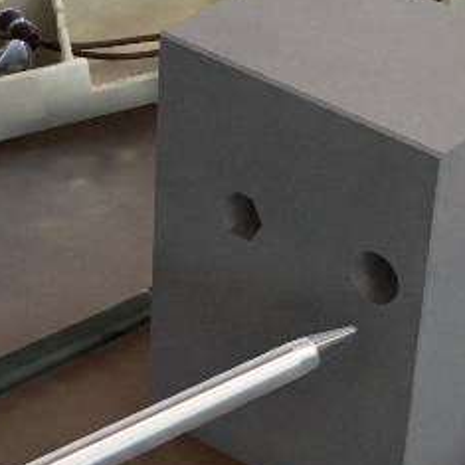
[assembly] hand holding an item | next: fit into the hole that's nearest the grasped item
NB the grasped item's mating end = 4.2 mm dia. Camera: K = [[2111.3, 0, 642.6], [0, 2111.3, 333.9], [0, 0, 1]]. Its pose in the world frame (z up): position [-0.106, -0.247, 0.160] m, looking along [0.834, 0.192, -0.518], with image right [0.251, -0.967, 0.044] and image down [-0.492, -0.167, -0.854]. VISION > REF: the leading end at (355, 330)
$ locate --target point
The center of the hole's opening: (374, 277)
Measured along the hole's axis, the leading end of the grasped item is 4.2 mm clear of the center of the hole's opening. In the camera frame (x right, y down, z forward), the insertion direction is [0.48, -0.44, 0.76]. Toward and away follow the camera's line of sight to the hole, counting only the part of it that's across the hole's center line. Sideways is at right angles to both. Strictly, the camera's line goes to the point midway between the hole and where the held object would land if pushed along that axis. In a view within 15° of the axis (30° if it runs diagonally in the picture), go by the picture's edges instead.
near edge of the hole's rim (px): (391, 265)
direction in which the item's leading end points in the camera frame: [0.69, -0.37, 0.62]
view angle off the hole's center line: 45°
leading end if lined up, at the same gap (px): (353, 292)
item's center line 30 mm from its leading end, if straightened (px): (189, 452)
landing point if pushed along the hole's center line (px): (376, 315)
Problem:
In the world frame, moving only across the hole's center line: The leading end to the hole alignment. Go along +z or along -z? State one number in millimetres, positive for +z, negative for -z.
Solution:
5
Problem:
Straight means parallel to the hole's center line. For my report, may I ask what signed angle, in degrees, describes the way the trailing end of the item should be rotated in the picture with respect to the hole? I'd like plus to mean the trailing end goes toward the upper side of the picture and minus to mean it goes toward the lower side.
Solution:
-9°
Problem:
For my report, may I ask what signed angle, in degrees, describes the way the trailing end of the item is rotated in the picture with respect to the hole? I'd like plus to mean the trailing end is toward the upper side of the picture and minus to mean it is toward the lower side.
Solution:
+9°
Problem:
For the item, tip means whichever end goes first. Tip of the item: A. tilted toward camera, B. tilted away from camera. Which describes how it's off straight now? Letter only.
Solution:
A
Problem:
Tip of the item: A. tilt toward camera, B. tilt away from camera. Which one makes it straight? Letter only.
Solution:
B
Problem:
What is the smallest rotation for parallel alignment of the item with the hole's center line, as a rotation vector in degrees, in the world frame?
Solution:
[0, 2, 15]
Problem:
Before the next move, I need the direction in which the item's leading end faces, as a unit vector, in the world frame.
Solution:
[0.87, -0.49, 0.03]
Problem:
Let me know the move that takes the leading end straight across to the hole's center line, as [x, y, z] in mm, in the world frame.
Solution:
[0.0, 0.2, 5.0]
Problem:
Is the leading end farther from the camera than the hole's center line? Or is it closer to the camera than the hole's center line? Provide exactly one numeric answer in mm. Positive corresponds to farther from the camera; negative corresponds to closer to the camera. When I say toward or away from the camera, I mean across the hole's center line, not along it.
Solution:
3
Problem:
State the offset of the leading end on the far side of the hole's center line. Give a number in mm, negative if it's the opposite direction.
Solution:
3
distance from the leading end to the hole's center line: 5 mm
